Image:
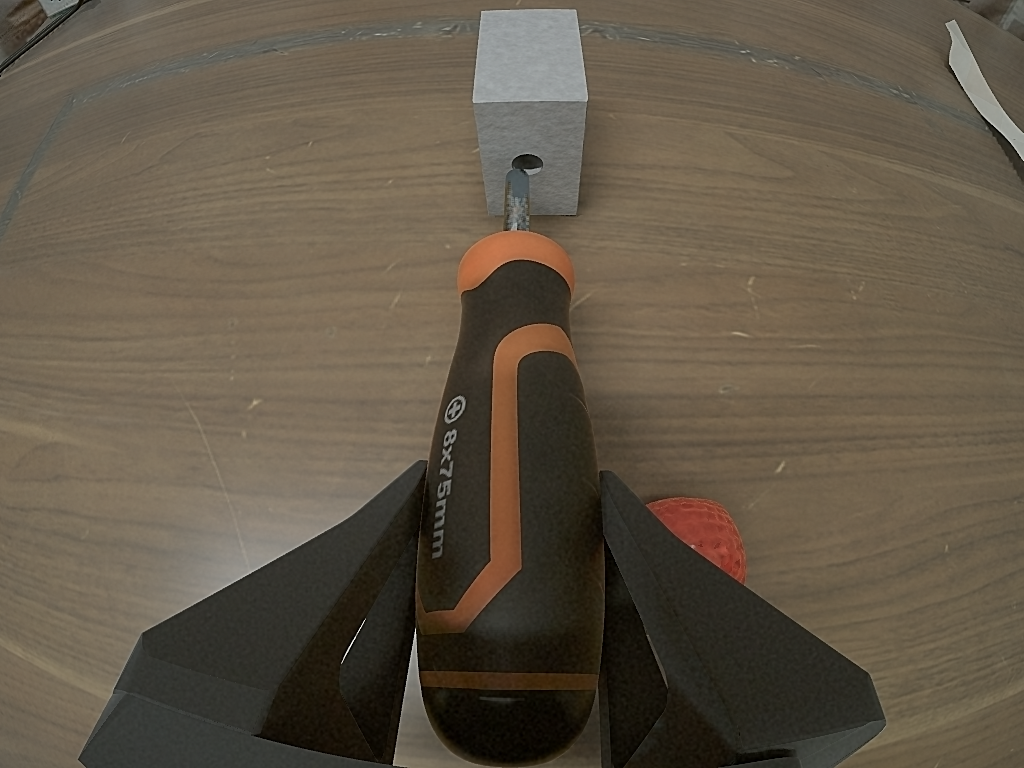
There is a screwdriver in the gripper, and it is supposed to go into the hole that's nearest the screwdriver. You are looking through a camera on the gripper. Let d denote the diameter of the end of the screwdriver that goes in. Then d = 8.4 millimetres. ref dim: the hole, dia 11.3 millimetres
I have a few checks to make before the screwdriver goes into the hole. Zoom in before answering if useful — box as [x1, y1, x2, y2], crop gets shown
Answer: [450, 110, 580, 240]
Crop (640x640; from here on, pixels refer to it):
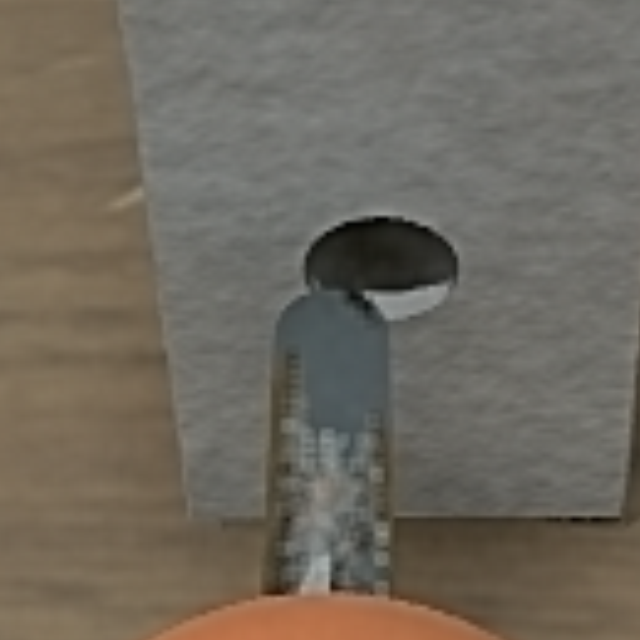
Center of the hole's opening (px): (380, 269)
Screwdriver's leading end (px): (332, 335)
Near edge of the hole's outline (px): (381, 216)
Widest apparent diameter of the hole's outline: 157 px
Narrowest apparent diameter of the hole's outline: 102 px
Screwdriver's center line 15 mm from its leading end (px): (330, 455)
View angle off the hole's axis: 48°
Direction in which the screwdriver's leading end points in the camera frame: [0.01, -0.82, 0.57]
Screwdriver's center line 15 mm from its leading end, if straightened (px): (330, 499)
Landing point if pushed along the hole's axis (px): (332, 270)

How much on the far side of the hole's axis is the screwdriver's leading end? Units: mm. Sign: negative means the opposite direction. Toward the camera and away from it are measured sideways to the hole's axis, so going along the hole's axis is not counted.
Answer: 0.2

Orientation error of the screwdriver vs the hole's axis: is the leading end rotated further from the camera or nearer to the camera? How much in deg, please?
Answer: 16° further

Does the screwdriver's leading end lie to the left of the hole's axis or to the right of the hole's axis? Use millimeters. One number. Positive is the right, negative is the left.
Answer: -3.5
